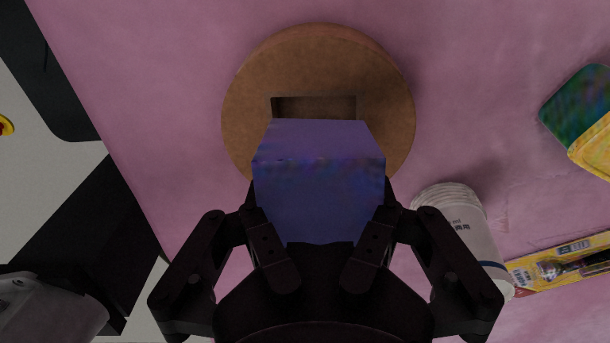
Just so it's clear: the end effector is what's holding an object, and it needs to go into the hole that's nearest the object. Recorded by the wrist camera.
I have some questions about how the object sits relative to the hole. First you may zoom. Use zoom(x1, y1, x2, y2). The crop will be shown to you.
zoom(60, 40, 360, 340)
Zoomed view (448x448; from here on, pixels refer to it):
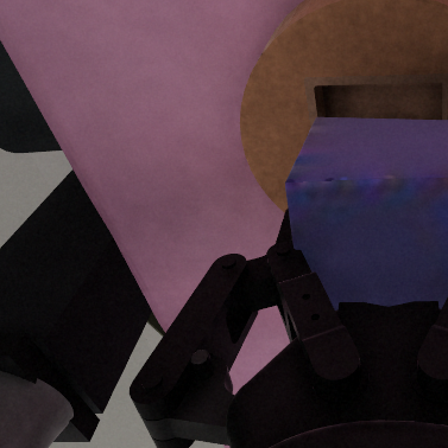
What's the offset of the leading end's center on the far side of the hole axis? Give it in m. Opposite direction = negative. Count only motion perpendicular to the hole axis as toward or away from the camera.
0.0040
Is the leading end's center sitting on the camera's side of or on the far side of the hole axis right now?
Far side
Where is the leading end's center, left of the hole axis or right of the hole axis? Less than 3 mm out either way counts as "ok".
ok
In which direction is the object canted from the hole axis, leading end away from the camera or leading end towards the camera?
Away
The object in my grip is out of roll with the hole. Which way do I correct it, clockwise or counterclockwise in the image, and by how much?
Counterclockwise, by 3°.
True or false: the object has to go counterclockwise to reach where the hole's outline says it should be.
True.
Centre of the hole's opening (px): x=384, y=145
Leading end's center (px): x=385, y=187
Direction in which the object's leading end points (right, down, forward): [0.04, -0.40, 0.92]
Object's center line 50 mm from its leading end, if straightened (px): x=384, y=257
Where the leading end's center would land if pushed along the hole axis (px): x=385, y=151
